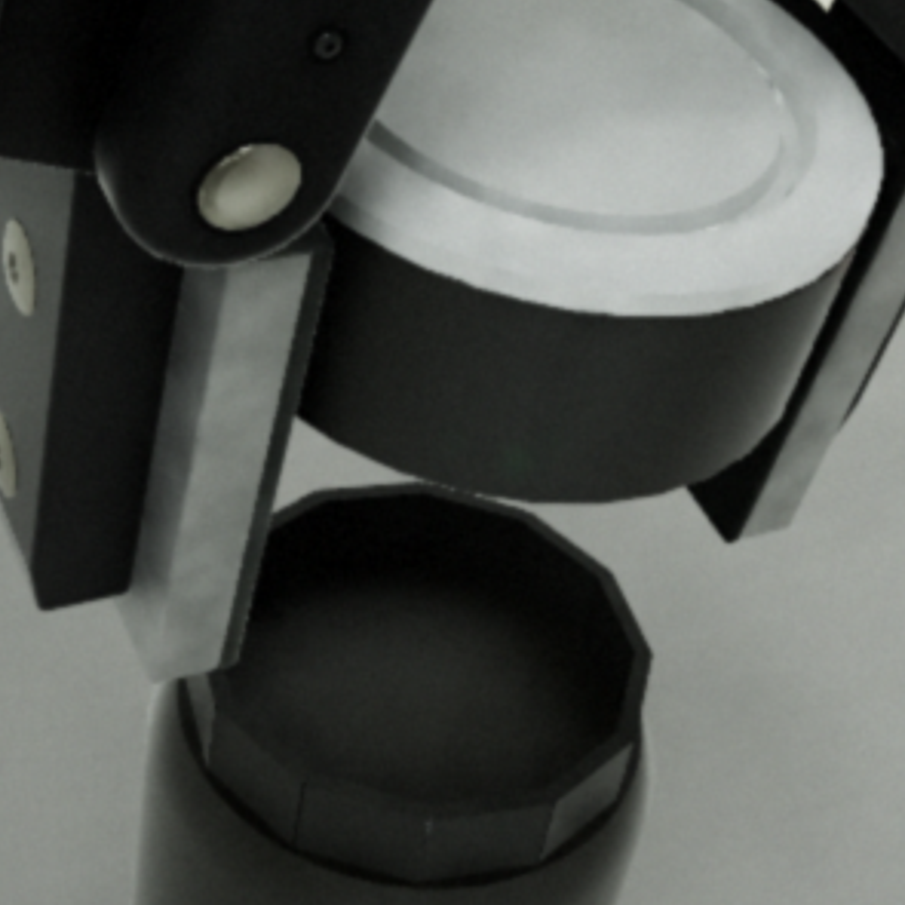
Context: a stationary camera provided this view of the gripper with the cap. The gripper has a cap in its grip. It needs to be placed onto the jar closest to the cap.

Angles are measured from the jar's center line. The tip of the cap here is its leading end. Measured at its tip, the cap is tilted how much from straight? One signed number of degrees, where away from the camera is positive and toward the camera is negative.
+3.9°
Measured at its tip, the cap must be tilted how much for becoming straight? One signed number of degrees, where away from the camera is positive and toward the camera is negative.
-3.9°
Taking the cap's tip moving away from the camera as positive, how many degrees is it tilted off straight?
3.9°
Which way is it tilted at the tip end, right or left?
left
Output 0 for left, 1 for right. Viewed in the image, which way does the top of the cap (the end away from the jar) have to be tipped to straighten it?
0
